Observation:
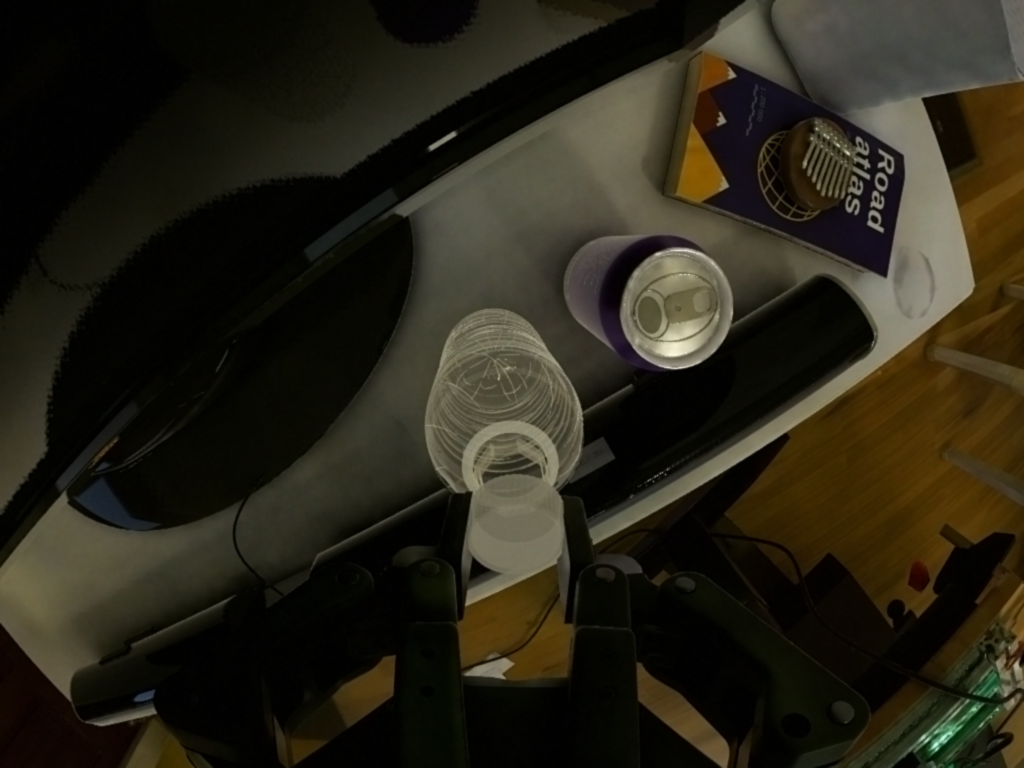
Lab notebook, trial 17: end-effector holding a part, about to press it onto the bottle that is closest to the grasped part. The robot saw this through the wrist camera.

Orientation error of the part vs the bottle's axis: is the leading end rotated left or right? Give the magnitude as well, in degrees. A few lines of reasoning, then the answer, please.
Leading end at (516, 512)
10 mm back along its center line: (516, 534)
If it were straight, that would be at (519, 529)
The difference has a component of 3.6 px left
At about 3.49 px/mm, that's 3.6 / 3.49 = 1.0 mm
Its back end leans asin(1.0 / 10) = 6° that way, so its leading end points right
Final answer: Right, 6°
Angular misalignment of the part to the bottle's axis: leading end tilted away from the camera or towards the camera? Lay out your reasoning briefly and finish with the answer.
If it were straight, the part would be seen about 30° from end-on
It's seen about 40° from end-on
Its back end leans 40 - 30 = 10° away from the camera, so its leading end points towards the camera
Final answer: Towards
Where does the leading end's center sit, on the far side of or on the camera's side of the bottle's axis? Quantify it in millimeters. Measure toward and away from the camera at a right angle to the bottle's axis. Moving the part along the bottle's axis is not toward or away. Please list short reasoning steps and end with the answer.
Leading end at (516, 512), bottle at (512, 484)
Gap along the axis ≈ 5.0 mm
Pushed straight on, it lands at (515, 504)
Its miss has a component of 20.0 px away from the camera
Scale that way ≈ 2.83 px/mm
Offset = 20.0 / 2.83 = 7.1 mm
Final answer: Far side, 7.1 mm
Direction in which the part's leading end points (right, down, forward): [0.01, -0.43, 0.90]
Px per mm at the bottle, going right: 3.3
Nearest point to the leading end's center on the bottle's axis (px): (513, 491)
